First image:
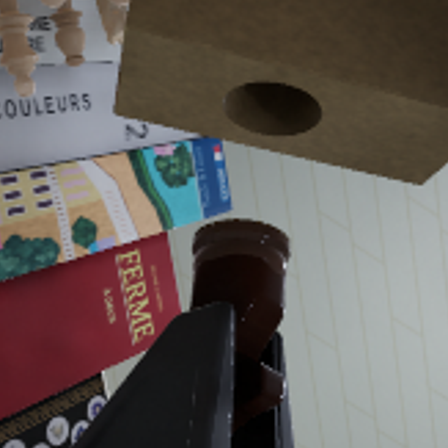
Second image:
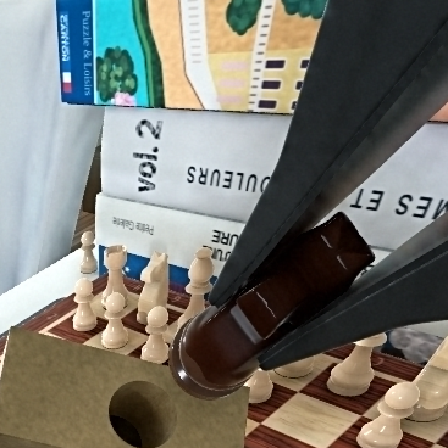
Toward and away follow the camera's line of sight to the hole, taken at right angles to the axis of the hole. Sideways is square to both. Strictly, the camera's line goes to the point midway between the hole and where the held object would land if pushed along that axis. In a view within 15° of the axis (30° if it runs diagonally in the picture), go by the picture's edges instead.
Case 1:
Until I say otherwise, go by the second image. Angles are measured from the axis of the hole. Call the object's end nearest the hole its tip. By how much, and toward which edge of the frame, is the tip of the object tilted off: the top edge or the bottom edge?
2.2° toward the top edge
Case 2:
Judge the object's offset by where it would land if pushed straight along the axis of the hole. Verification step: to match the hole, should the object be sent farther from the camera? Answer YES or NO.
NO
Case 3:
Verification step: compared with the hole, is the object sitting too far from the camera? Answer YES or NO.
YES
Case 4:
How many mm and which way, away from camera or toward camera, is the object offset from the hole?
1.7 mm away from the camera.
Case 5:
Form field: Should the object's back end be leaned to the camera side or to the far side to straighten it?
The back end should be leaned 8.0° to the far side.
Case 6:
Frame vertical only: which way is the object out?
Toward the bottom
